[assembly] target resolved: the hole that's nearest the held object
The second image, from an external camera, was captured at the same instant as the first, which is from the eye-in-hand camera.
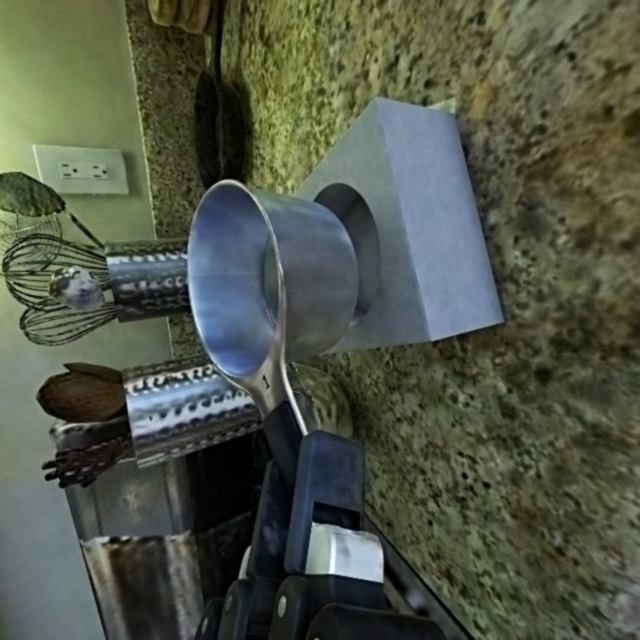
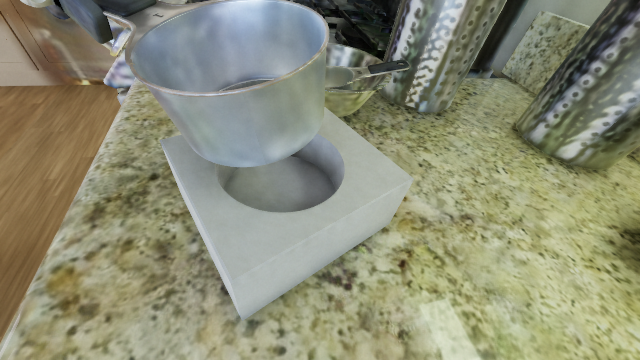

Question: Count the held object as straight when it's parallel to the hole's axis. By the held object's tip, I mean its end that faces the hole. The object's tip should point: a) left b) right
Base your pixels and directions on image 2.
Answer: a

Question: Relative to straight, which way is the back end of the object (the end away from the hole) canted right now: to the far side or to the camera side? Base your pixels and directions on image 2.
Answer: Camera side

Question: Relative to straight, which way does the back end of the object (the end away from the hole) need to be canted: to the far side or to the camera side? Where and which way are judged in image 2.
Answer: Far side

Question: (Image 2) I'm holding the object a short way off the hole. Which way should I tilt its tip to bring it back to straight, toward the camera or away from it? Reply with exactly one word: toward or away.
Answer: toward

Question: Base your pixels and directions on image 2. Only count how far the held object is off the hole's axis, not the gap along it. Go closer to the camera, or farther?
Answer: Closer.

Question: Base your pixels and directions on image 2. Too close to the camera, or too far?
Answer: Too far.

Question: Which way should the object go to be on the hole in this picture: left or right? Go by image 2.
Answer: right

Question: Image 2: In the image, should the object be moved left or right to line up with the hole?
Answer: Right
